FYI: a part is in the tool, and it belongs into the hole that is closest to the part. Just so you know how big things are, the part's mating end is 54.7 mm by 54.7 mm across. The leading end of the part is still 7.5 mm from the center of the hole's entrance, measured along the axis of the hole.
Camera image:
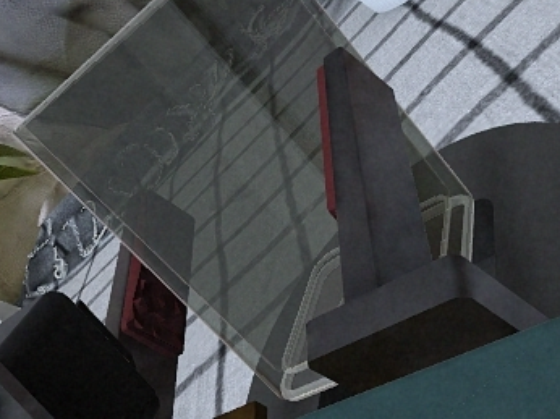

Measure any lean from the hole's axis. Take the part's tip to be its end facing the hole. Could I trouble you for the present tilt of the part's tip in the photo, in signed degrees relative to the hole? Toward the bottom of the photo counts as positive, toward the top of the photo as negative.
+8°

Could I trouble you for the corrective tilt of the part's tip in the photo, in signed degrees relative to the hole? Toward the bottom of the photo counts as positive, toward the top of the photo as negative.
-8°

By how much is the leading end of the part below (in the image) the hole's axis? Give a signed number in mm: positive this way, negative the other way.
1

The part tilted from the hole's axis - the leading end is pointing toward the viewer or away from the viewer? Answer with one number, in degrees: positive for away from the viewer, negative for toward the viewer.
-3

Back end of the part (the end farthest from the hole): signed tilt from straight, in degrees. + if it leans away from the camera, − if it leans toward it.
3°

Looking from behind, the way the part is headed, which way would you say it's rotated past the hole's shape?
Counterclockwise.

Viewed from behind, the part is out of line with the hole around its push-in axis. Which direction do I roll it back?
Clockwise

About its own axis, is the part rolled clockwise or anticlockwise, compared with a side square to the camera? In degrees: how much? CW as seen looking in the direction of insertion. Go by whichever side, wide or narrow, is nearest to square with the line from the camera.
33° clockwise
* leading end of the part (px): [383, 297]
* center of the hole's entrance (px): [404, 312]
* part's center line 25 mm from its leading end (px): [319, 226]
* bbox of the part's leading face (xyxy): [279, 192, 478, 411]
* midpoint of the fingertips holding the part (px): [249, 150]
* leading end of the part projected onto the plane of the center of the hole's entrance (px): [403, 314]
